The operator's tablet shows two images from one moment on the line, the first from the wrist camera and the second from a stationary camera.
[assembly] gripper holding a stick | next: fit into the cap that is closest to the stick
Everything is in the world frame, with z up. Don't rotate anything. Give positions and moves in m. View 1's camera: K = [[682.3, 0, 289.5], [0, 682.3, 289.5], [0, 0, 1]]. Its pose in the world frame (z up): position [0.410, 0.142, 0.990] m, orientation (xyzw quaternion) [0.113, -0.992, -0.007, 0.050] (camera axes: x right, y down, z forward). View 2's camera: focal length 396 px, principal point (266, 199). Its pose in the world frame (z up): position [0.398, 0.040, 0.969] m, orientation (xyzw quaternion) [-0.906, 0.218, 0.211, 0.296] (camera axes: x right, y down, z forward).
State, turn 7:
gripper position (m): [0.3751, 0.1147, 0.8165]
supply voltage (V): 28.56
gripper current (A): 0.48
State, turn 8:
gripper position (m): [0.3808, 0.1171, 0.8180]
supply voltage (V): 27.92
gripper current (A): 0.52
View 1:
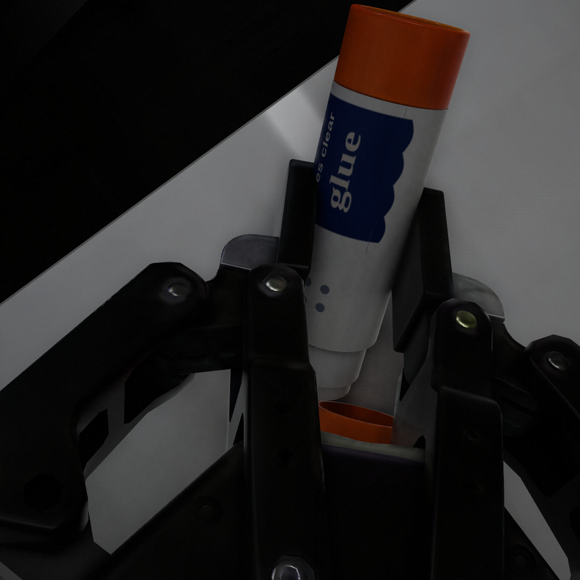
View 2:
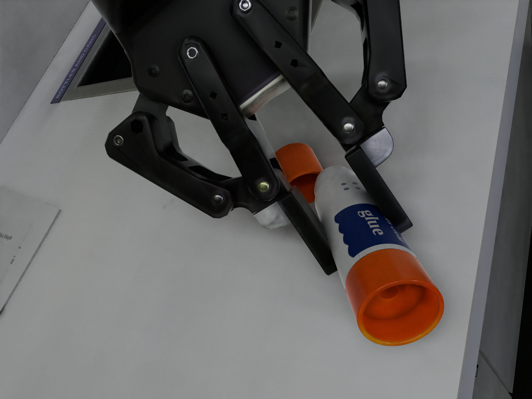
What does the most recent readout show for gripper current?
0.52 A

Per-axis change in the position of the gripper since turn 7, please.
[0.0057, 0.0024, 0.0015]

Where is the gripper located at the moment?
[0.3808, 0.1171, 0.8180]

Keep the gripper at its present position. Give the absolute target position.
[0.3808, 0.1171, 0.8180]
